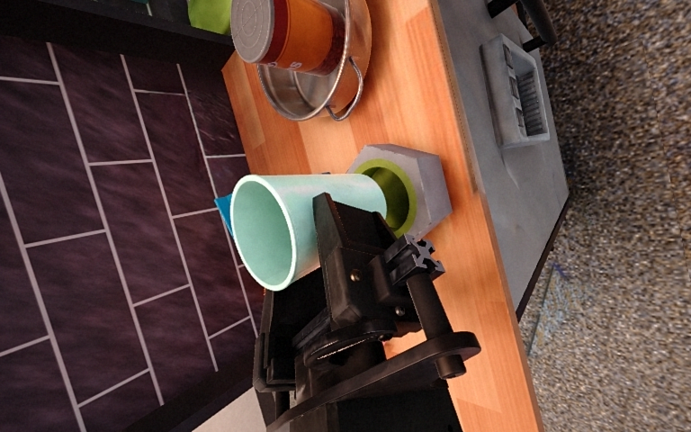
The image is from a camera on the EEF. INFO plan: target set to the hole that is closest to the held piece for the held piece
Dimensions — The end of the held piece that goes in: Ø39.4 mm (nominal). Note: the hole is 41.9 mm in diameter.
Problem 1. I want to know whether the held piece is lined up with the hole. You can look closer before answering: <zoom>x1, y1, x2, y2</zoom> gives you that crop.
<zoom>170, 40, 430, 300</zoom>
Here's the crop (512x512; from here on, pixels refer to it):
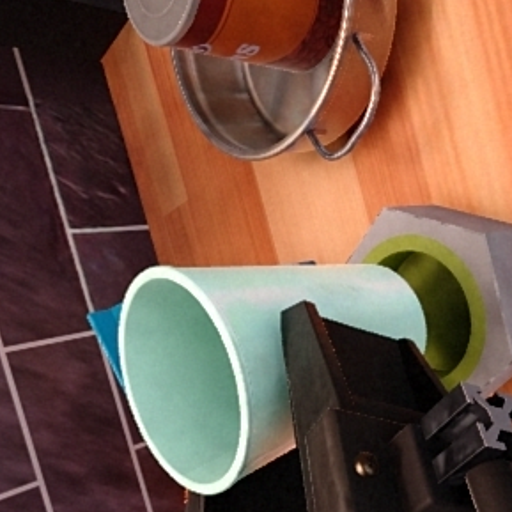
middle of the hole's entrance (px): [410, 318]
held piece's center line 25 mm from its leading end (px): [316, 343]
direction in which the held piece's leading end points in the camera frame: [0.67, -0.20, 0.72]
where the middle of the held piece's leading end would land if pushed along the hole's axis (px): [404, 318]
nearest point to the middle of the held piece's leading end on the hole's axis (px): [382, 327]
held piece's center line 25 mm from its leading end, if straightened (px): [315, 345]

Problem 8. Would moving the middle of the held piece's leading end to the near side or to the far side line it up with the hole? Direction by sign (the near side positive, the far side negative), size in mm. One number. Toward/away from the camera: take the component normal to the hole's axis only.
2.4

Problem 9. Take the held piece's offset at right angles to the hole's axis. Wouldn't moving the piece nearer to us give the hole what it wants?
Yes

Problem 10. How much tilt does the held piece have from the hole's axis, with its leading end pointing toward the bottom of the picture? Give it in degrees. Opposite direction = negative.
1
